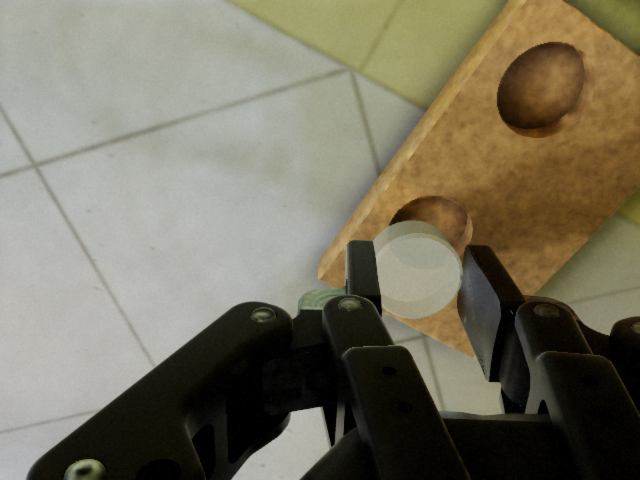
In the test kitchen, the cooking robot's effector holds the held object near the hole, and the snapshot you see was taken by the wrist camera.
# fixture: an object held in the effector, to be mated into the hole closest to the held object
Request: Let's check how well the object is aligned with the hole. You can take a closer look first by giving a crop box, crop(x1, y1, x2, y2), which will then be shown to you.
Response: crop(310, 110, 560, 360)
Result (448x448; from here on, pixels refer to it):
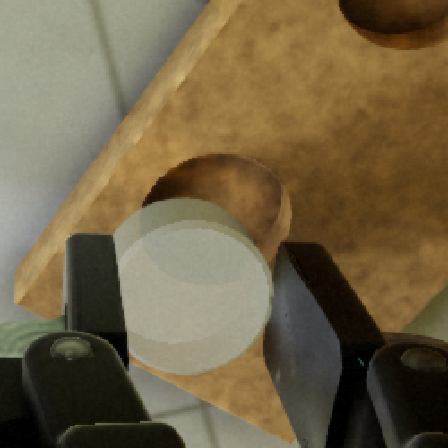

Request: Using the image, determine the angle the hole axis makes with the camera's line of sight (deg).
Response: 31°

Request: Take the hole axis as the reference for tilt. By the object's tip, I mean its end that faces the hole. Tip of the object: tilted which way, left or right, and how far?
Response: 4° to the left

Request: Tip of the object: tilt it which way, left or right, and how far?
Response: 4° to the right

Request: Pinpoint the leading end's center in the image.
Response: [178, 272]

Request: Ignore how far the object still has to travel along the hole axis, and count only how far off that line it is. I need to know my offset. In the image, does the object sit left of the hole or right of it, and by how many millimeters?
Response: Left of it, 8 mm

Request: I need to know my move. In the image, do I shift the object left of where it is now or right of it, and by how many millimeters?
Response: Right of it, 8 mm

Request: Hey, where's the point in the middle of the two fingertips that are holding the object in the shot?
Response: [187, 289]

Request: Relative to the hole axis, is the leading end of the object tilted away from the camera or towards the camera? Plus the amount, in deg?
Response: away, 10°

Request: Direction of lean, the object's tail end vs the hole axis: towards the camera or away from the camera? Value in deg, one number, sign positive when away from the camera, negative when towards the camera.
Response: -10

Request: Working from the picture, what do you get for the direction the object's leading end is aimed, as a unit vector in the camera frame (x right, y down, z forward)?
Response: [0.00, -0.33, 0.94]

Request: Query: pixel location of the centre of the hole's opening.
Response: [214, 221]

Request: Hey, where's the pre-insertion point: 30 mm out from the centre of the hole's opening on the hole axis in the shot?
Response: [244, 316]

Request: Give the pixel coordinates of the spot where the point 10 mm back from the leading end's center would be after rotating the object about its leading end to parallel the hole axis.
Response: [186, 305]

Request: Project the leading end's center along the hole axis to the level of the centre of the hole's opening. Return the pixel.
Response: [169, 233]
